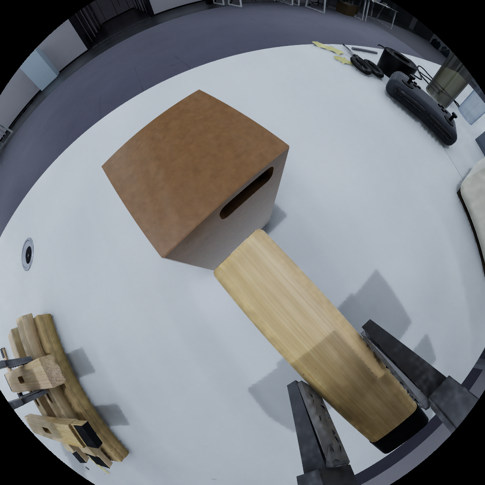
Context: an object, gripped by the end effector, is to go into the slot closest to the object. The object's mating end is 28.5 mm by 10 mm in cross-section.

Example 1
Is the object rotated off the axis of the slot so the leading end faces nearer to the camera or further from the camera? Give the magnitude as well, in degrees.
10.1 deg further
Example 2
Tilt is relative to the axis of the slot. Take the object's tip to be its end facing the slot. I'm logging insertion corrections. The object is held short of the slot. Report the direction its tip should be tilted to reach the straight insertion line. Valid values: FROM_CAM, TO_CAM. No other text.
TO_CAM
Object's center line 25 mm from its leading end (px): [276, 296]
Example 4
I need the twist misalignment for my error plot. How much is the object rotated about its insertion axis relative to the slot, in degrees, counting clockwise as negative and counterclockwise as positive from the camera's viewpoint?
10.9°
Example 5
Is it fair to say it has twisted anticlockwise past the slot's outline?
Yes
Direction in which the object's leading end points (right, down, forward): [-0.63, -0.70, 0.33]
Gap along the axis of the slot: 13 mm
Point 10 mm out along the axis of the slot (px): [265, 208]
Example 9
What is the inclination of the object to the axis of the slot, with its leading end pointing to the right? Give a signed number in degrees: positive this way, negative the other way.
1.2
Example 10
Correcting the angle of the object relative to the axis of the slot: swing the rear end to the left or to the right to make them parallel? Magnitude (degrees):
1.2 deg right
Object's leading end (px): [237, 251]
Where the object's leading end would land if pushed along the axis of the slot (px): [216, 229]
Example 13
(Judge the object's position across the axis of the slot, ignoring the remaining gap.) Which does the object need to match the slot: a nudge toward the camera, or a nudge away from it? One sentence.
It needs a nudge toward the camera.
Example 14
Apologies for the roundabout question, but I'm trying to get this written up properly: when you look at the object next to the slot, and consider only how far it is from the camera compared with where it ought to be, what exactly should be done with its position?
Move it closer to the camera
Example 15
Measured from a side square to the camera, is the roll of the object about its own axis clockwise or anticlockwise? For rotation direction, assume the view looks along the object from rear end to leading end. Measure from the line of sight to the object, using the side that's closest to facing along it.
Anticlockwise
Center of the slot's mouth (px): [247, 192]
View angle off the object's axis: 71.4 deg
